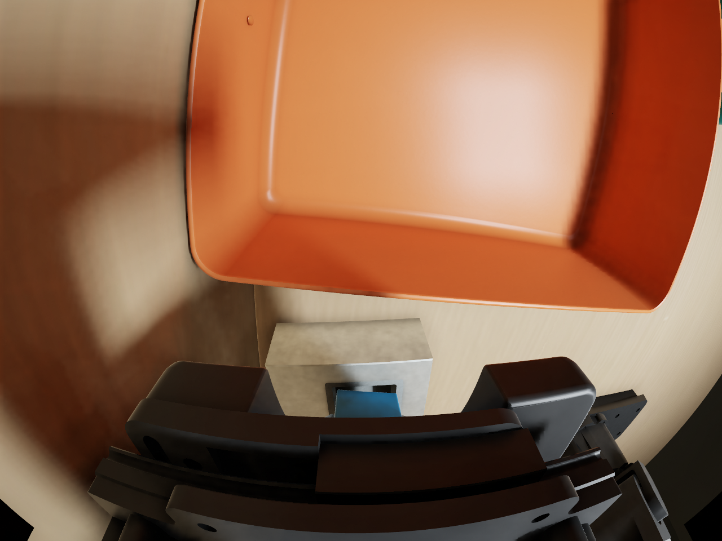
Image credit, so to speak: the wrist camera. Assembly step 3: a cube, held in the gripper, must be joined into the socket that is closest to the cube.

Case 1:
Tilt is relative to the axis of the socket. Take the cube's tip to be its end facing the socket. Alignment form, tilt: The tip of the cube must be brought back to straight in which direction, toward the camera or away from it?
The tip must be brought back 17.2° toward the camera.
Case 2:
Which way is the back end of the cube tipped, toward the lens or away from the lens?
Toward the lens
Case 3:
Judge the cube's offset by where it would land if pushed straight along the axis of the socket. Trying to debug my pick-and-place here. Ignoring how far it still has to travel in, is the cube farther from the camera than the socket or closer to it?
Closer
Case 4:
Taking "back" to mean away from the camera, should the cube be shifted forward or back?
back
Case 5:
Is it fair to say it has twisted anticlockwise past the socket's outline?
No
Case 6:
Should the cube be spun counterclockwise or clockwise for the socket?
Counterclockwise
